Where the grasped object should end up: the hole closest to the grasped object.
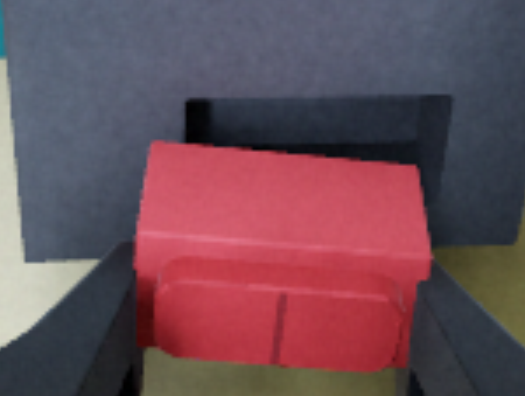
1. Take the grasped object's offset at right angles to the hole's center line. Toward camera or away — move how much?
2.5 mm toward the camera.
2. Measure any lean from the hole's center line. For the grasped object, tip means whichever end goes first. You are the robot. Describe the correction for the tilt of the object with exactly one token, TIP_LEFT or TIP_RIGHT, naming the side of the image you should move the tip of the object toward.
TIP_LEFT
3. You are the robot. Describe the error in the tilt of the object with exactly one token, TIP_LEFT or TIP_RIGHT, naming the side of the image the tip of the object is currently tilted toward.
TIP_RIGHT
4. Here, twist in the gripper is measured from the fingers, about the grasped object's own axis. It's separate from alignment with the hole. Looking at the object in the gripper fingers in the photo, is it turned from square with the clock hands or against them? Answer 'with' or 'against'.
with
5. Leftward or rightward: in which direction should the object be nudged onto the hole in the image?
Rightward
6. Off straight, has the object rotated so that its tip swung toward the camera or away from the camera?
Away from the camera
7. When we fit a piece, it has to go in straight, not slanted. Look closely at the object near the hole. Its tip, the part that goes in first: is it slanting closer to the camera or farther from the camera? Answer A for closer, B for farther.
B
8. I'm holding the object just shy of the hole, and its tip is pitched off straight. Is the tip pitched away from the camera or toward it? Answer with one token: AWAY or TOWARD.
AWAY
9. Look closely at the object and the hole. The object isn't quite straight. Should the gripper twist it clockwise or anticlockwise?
anticlockwise
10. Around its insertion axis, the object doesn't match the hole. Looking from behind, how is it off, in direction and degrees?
Clockwise by 3°
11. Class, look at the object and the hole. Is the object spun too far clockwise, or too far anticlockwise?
clockwise
